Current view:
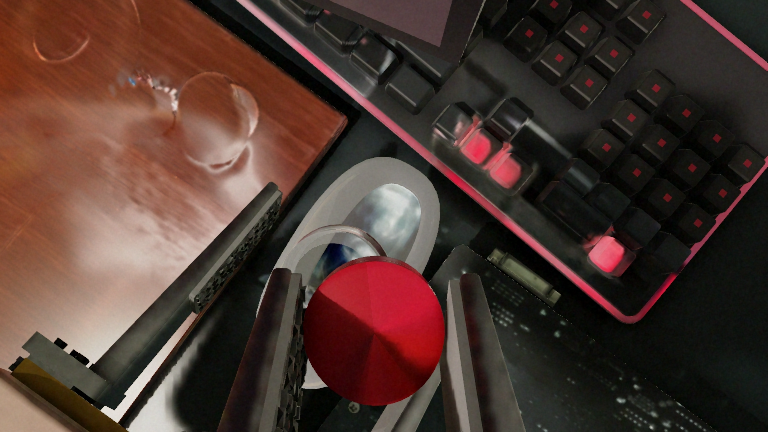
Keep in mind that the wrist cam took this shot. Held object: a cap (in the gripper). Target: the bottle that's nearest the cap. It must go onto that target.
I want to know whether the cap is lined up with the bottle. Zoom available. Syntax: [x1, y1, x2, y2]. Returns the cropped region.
[220, 122, 530, 432]
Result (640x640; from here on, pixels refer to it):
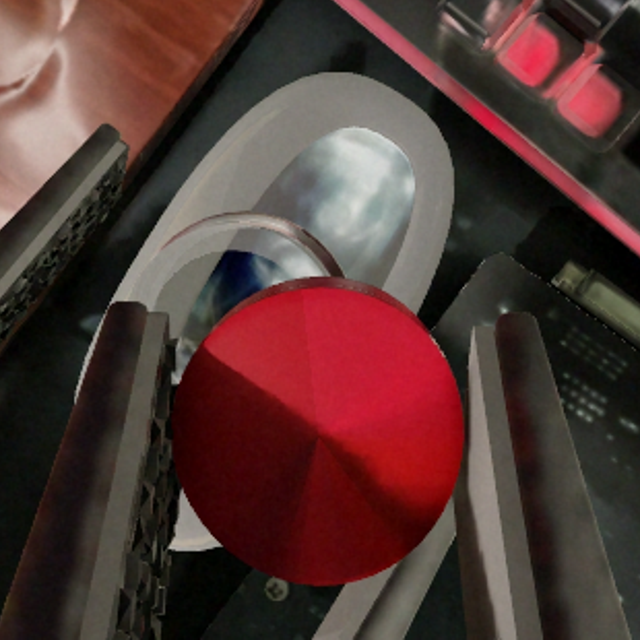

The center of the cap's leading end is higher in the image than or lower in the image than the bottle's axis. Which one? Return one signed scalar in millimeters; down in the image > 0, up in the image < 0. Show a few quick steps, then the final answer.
Leading end at (320, 410), bottle at (231, 333)
Gap along the axis ≈ 2.2 mm
Pushed straight on, it lands at (320, 408)
Its miss has a component of 75.4 px down in the image
Scale that way ≈ 8.76 px/mm
Offset = 75.4 / 8.76 = 8.6 mm
So: +8.6

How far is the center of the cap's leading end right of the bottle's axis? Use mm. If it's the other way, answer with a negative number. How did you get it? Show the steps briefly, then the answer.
Leading end at (320, 410), bottle at (231, 333)
Gap along the axis ≈ 2.2 mm
Pushed straight on, it lands at (320, 408)
Its miss has a component of 89.2 px right
Scale that way ≈ 8.71 px/mm
Offset = 89.2 / 8.71 = 10.2 mm
So: +10.2
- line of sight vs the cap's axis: 8°
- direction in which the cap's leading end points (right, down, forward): [-0.01, 0.03, 1.00]
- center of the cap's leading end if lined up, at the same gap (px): (229, 334)
